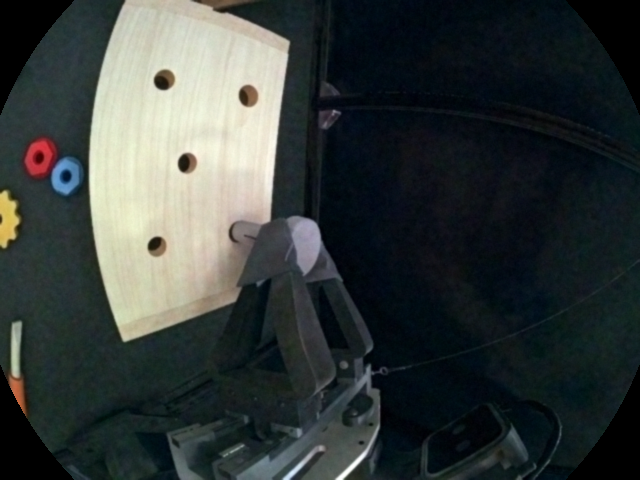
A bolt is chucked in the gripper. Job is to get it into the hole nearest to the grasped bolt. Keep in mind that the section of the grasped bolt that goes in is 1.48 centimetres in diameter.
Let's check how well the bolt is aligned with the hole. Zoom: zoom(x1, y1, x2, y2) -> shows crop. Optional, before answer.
zoom(190, 200, 290, 300)
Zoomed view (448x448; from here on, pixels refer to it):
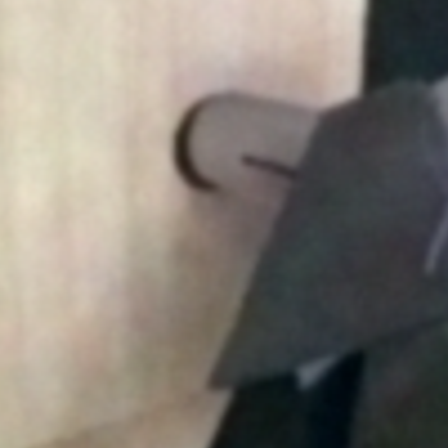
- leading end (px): x=224, y=136
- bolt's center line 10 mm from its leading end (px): x=267, y=149
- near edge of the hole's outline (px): x=177, y=126
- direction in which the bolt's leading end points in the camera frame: [-0.85, -0.21, 0.48]
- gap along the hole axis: 4 mm
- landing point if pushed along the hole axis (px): x=210, y=130
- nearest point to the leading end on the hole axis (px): x=228, y=149
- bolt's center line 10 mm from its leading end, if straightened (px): x=261, y=152
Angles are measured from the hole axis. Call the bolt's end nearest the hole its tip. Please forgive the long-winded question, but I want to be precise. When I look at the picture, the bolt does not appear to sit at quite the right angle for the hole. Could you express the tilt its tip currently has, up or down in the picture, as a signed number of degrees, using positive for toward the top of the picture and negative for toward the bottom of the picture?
-5°
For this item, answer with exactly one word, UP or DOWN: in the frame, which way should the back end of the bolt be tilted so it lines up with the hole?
DOWN
